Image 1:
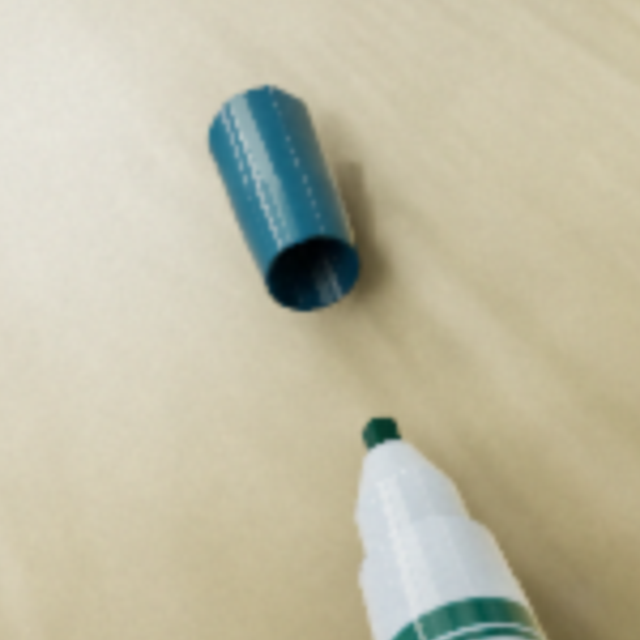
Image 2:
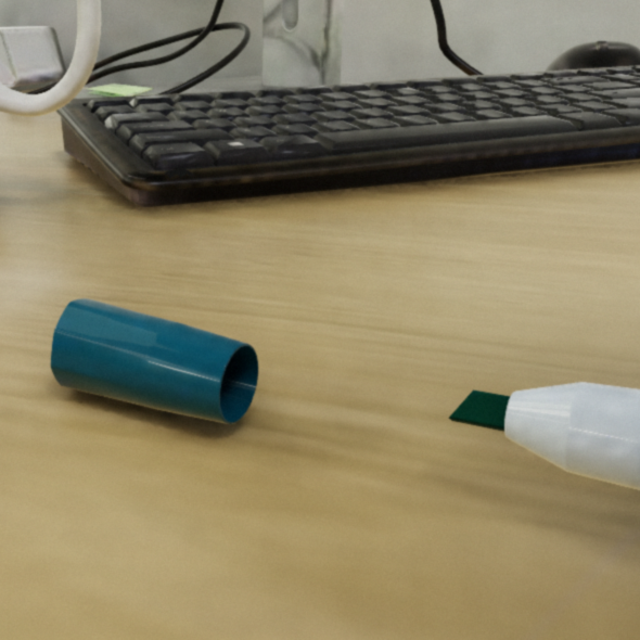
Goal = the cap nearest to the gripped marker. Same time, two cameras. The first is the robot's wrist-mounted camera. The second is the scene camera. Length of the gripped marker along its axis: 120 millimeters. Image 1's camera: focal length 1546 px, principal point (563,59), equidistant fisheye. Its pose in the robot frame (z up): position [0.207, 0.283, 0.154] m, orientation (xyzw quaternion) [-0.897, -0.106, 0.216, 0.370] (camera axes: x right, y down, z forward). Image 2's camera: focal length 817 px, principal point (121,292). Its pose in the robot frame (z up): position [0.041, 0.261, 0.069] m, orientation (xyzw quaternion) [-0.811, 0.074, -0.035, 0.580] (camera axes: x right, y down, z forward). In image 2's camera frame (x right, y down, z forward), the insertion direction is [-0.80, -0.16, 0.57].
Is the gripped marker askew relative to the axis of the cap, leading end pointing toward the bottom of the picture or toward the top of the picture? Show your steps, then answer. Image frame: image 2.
Leading end at (452,410)
20 mm back along its center line: (613,441)
If it were straight, that would be at (613,448)
The difference has a component of 6.4 px toward the top of the picture
At about 7.8 px/mm, that's 6.4 / 7.8 = 0.8 mm
Its rear end leans asin(0.8 / 20) = 2° that way, so its leading end points toward the bottom of the picture
Final answer: Down
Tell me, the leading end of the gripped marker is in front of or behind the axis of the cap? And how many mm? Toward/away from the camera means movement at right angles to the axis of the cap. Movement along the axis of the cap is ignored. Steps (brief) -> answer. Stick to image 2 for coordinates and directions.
Image 2: leading end at (452,410), cap at (239,384)
Image 1: leading end at (373,423), cap at (313,274)
Let g be the gap along the axis, d the offset away from image 2's camera, and s the offset downward in image 2
s ≈ -3.9 mm
In image 2 it looks 30.0 mm out along the axis: 0.9 g + 0.43 d + 0.01 s = 30.0
In image 1 it looks 0.2 mm across the axis (right is positive): 0.95 d - 0.3 s = 0.2
Solving: g = 33.9 mm, d = -1.0 mm
Final answer: In front, 1.0 mm
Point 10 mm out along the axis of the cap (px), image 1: (331,320)
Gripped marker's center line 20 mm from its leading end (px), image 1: (415,540)
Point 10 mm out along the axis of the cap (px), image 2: (294,398)
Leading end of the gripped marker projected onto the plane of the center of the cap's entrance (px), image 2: (242,360)
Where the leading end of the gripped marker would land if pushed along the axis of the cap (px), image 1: (306,253)
